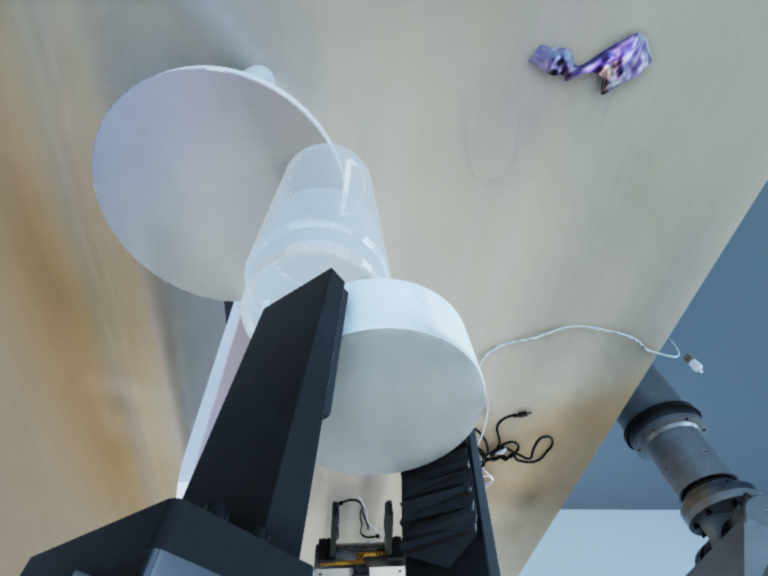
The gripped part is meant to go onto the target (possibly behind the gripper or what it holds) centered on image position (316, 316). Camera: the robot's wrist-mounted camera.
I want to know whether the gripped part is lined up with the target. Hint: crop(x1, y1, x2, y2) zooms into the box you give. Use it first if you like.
crop(90, 120, 510, 540)
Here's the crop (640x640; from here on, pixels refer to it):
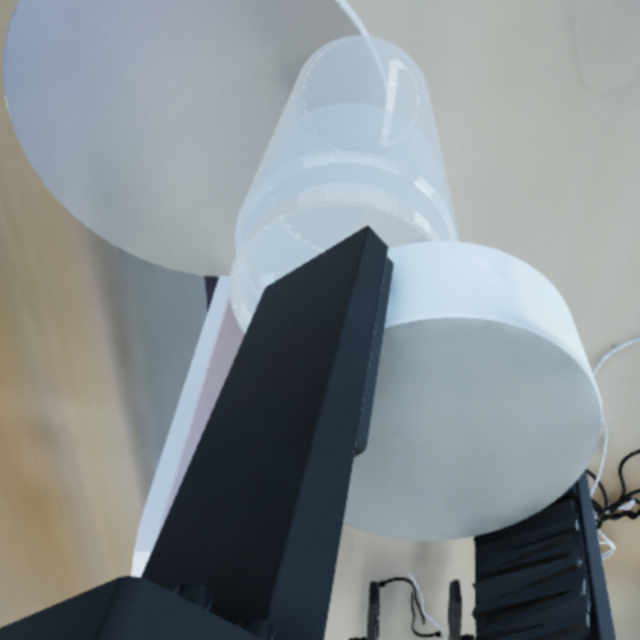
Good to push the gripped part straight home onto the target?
No. Move the gripped part 24 mm to the left and 6 mm further from the camera. Then push it straight on.
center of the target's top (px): (344, 298)
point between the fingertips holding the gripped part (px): (440, 382)
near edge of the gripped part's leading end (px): (442, 239)
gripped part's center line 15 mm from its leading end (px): (439, 405)
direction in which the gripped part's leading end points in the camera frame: [-0.08, -0.54, 0.84]
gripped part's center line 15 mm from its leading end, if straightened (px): (439, 405)
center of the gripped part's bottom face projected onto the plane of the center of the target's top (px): (428, 282)
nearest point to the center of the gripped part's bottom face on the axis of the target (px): (337, 379)
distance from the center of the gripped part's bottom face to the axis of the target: 25 mm
